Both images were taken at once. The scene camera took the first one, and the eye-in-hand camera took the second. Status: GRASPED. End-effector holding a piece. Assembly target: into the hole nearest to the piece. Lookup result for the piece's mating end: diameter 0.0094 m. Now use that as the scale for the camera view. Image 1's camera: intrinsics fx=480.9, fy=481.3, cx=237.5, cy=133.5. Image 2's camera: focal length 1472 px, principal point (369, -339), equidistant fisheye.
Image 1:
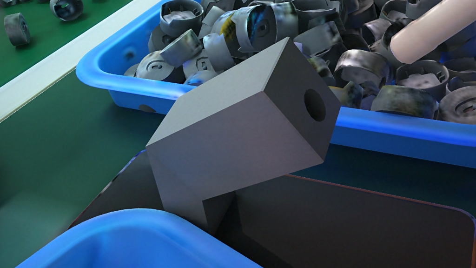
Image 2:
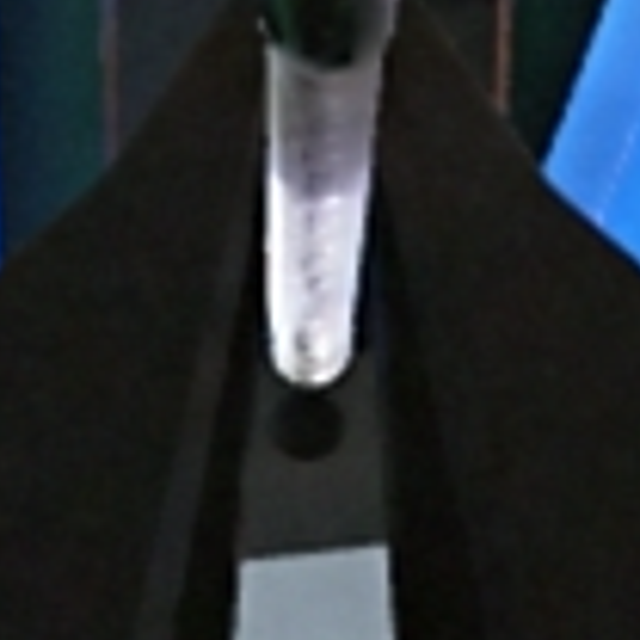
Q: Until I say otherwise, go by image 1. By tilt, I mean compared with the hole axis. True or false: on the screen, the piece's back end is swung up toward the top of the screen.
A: True
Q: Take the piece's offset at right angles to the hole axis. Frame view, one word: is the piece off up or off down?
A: up
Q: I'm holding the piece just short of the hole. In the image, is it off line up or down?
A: up
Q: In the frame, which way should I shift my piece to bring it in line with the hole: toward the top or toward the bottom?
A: bottom
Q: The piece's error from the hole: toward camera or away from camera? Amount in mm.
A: Toward camera, 1 mm.
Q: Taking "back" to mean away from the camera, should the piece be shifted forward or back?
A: back
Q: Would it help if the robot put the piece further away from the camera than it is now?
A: Yes
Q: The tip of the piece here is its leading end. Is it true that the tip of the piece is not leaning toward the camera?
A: Yes
